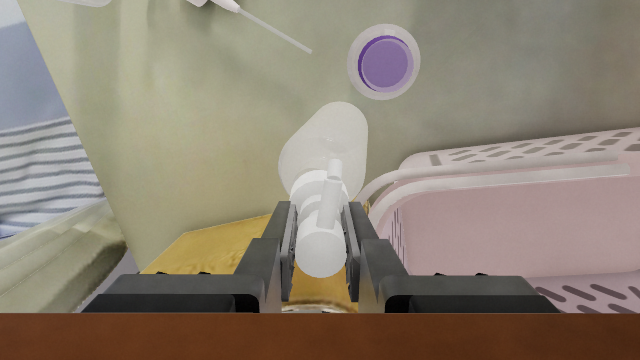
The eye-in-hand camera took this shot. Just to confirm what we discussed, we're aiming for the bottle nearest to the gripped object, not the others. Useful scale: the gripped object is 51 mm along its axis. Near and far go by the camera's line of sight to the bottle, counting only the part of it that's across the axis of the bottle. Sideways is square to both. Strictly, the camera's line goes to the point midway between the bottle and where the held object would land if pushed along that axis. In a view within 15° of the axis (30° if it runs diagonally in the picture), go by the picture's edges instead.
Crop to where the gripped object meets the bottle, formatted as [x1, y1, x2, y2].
[200, 120, 400, 320]
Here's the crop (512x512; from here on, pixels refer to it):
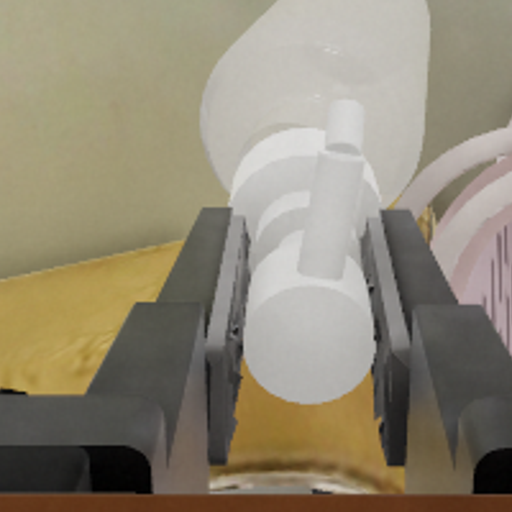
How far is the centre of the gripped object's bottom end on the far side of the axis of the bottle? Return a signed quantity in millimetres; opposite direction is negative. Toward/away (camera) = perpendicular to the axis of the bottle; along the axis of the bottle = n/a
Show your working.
Leading end at (304, 198), bottle at (300, 149)
Gap along the axis ≈ 18.2 mm
Pushed straight on, it lands at (318, 161)
Its miss has a component of 4.6 px farther from the camera
Scale that way ≈ 4.95 px/mm
Offset = 4.6 / 4.95 = 0.9 mm
Final answer: 0.9
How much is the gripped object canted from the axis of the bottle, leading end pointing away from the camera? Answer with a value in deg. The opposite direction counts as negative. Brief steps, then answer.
Leading end at (304, 198)
50 mm back along its center line: (313, 330)
If it were straight, that would be at (244, 355)
The difference has a component of 46.5 px closer to the camera
At about 7.32 px/mm, that's 46.5 / 7.32 = 6.4 mm
Its back end leans asin(6.4 / 50) = 7° that way, so its leading end points farther from the camera
Final answer: 7
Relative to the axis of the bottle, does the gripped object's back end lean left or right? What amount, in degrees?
right, 7°
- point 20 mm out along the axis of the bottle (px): (283, 188)
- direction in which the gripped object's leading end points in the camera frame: [-0.02, -0.26, 0.96]
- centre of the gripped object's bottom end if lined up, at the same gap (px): (284, 184)
